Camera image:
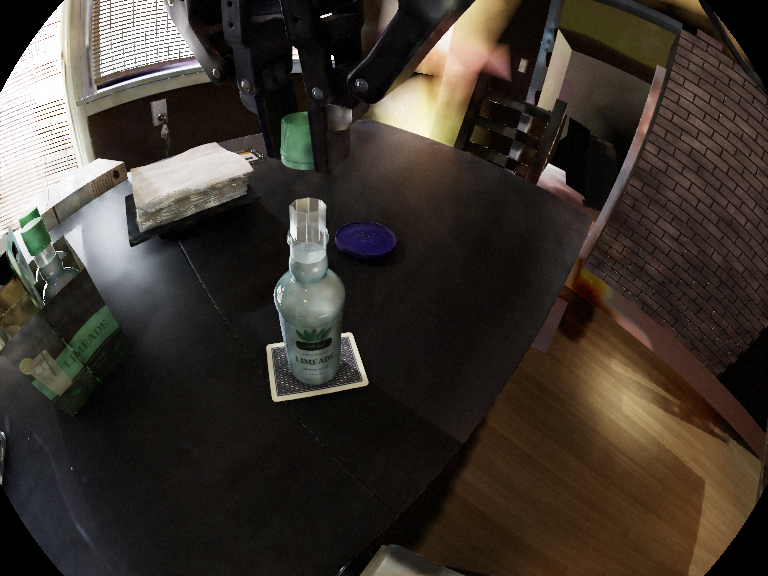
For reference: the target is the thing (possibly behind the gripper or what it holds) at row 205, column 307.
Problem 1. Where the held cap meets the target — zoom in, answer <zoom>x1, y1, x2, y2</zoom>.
<zoom>220, 80, 400, 260</zoom>
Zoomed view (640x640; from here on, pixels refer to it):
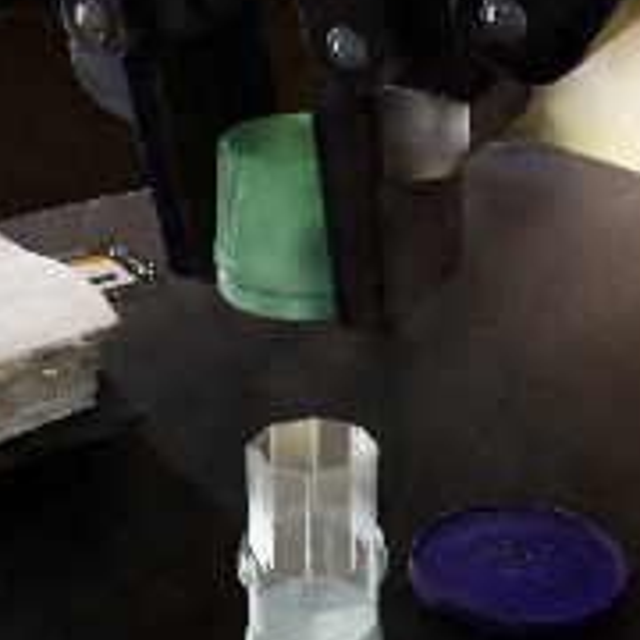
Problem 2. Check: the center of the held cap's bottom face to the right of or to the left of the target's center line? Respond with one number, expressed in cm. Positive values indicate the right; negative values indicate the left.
-0.13
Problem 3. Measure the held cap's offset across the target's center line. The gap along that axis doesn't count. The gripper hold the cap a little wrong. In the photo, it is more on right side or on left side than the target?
Left side
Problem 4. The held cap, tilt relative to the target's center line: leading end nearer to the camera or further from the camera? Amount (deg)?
Further, 6 deg
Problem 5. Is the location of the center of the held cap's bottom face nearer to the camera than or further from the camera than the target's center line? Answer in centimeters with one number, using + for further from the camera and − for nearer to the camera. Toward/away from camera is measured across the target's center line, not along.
-0.09
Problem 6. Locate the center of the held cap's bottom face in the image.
(305, 282)
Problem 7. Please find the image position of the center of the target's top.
(311, 446)
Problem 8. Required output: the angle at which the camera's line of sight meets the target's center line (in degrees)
63 deg
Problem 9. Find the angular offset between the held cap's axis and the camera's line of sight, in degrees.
66 deg
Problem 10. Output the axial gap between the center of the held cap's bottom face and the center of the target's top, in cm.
2.75 cm
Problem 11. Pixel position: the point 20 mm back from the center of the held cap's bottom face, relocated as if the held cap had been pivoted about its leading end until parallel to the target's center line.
(310, 148)
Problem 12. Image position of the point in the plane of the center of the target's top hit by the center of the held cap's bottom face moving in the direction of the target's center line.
(303, 449)
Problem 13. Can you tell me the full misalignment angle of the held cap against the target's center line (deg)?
6 deg
